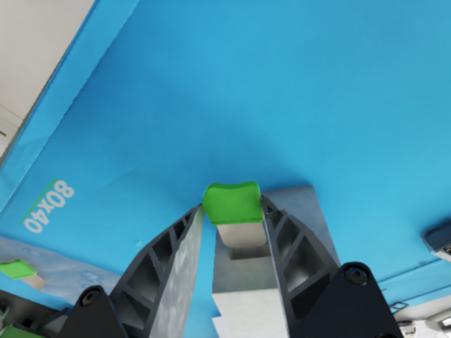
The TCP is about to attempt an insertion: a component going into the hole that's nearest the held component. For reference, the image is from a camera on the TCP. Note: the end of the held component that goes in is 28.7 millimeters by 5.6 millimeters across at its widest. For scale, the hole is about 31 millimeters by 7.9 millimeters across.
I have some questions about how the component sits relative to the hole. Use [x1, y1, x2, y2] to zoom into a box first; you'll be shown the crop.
[200, 160, 320, 280]
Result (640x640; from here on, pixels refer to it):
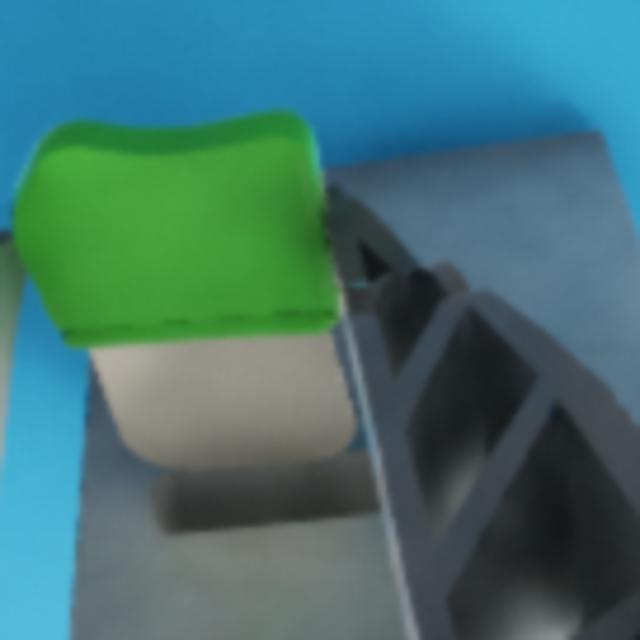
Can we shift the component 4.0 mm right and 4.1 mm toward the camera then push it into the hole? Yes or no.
No. Twist the component 5° counterclockwise, as seen from its tail end. Then make that move, and guide it straight in.
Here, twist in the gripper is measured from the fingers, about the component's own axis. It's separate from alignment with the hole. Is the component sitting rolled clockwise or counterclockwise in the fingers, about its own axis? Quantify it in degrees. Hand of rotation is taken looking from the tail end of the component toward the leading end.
5° clockwise
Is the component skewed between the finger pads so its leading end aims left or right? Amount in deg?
2° right
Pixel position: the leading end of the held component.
(247, 464)
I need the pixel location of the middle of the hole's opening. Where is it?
(293, 489)
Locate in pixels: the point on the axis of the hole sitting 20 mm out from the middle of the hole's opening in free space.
(262, 364)
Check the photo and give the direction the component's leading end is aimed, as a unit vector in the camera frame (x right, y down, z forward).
[0.24, 0.78, 0.58]
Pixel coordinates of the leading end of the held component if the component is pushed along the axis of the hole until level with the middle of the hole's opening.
(248, 467)
